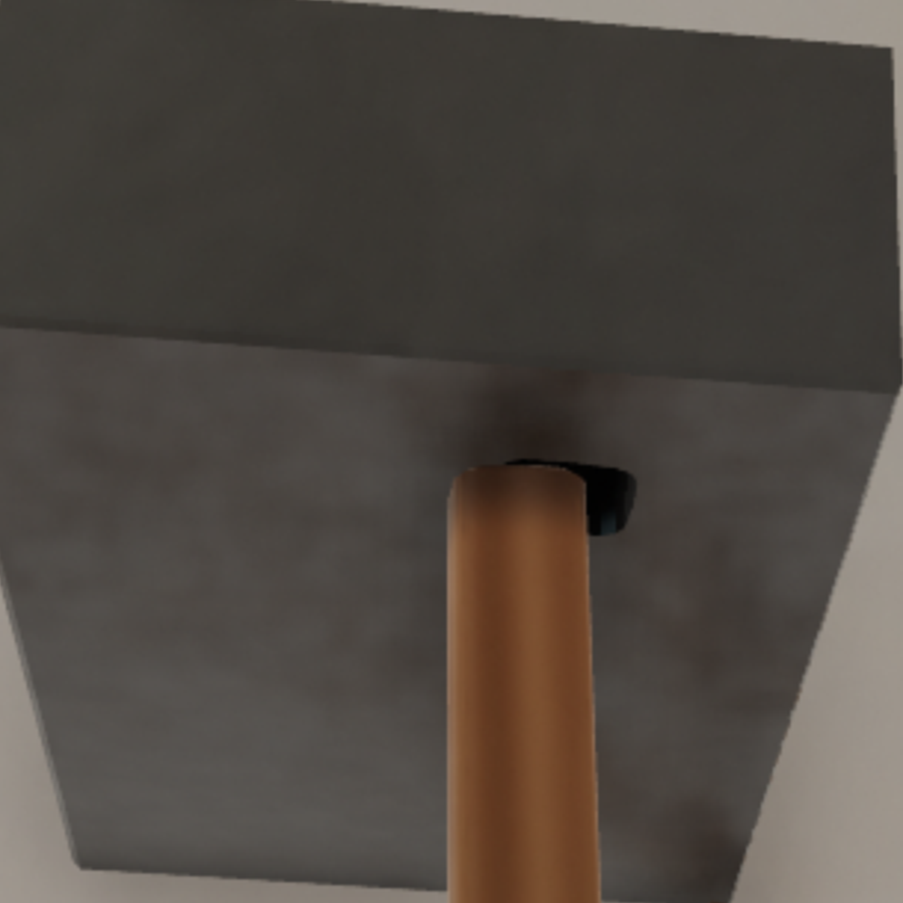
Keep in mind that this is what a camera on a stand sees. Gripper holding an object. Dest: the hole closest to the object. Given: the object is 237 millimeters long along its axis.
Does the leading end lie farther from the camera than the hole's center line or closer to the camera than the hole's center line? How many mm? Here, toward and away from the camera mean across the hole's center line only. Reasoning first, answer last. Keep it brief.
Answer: Leading end at (515, 490), hole at (562, 498)
Gap along the axis ≈ 2.2 mm
Pushed straight in, it lands at (517, 457)
Its miss has a component of 38.6 px closer to the camera
Scale that way ≈ 8.77 px/mm
Offset = 38.6 / 8.77 = 4.4 mm
Final answer: closer, 4.4 mm
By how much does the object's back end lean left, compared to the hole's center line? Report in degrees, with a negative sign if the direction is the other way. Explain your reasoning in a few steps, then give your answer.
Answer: Leading end at (515, 490)
10 mm back along its center line: (518, 653)
If it were straight, that would be at (504, 650)
The difference has a component of 14.4 px right
At about 18.42 px/mm, that's 14.4 / 18.42 = 0.8 mm
Its back end leans asin(0.8 / 10) = 5° that way, so its leading end points left
Final answer: -5
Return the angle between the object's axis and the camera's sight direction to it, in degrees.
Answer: 62°
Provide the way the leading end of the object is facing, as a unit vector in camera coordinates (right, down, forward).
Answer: [-0.05, -0.85, 0.52]
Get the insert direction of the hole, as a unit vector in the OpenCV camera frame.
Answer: [0.03, -0.83, 0.55]
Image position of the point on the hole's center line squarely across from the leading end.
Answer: (561, 531)
